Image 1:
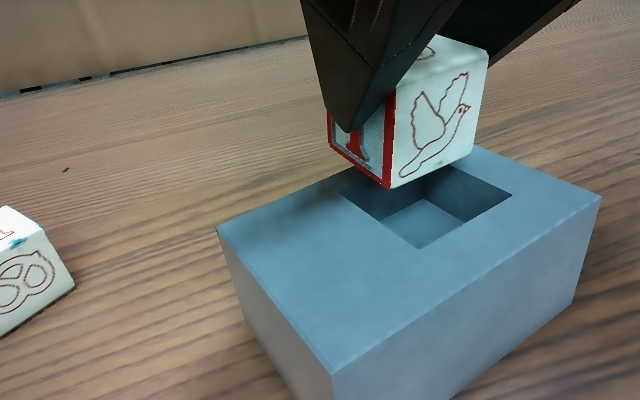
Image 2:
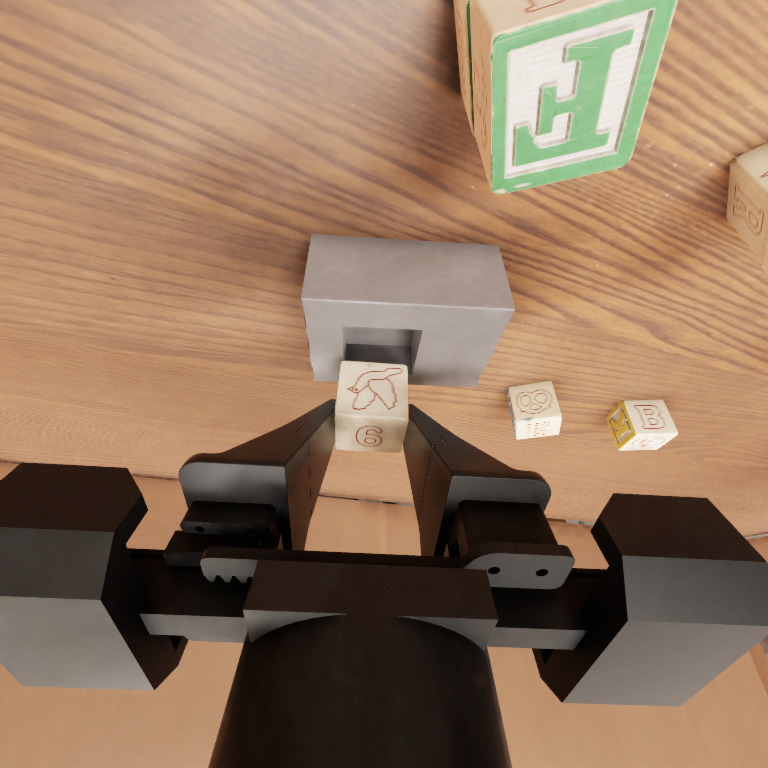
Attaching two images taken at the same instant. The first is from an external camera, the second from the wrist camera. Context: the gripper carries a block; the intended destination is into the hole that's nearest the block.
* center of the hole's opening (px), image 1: (421,193)
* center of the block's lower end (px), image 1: (397,150)
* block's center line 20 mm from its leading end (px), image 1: (401,86)
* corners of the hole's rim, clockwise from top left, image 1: (337,192), (424,152), (513,195), (418,249)
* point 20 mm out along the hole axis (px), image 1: (422,128)
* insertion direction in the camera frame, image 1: [0.12, 0.82, 0.55]
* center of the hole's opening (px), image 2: (380,352)
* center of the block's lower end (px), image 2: (372,381)
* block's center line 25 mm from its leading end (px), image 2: (370,426)
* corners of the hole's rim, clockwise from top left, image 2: (342,326), (422,330), (412,374), (343,371)
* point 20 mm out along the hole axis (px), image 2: (380,389)
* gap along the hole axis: 7 mm
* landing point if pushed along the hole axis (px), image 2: (372,368)
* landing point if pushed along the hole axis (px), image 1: (397,172)

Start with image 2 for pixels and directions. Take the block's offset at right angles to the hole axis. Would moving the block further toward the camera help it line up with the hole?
Yes

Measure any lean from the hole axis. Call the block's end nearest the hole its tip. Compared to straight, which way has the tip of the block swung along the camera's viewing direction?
Away from the camera

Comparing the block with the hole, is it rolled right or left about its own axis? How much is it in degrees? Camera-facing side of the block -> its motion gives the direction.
0 deg

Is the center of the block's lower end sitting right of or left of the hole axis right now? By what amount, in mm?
left, 4 mm

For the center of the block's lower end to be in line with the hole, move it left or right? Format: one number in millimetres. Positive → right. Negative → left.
4
